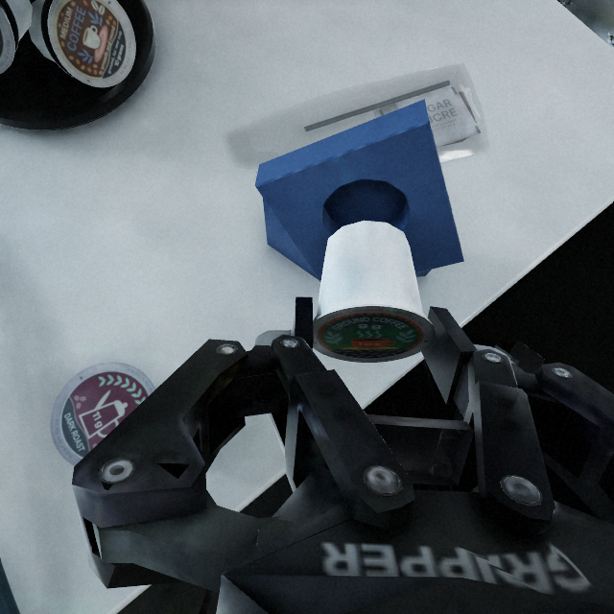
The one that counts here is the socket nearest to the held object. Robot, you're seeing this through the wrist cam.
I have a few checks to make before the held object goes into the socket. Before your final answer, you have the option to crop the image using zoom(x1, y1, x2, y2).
zoom(240, 100, 490, 350)
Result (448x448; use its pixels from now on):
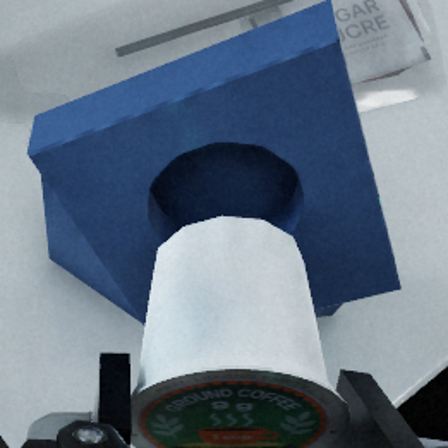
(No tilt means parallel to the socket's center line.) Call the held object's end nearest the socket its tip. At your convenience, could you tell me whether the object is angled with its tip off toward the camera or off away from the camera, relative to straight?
Toward
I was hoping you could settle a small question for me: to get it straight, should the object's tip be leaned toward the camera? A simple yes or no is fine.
No
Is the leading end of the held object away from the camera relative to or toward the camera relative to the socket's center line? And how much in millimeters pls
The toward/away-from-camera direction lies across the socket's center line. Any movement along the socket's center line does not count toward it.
Away, 7 mm
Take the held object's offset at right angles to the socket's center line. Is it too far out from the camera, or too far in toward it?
Too far out from the camera, 7 mm.
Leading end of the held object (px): [227, 264]
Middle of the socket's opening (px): [224, 207]
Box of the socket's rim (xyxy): [146, 142, 304, 262]
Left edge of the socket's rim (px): [146, 212]
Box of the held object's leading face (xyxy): [153, 213, 302, 306]
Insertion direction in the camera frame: [0.06, -0.80, 0.59]
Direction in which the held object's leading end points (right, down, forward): [0.05, -0.86, 0.50]
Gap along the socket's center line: 13 mm
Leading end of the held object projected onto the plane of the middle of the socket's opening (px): [226, 229]
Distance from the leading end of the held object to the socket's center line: 7 mm
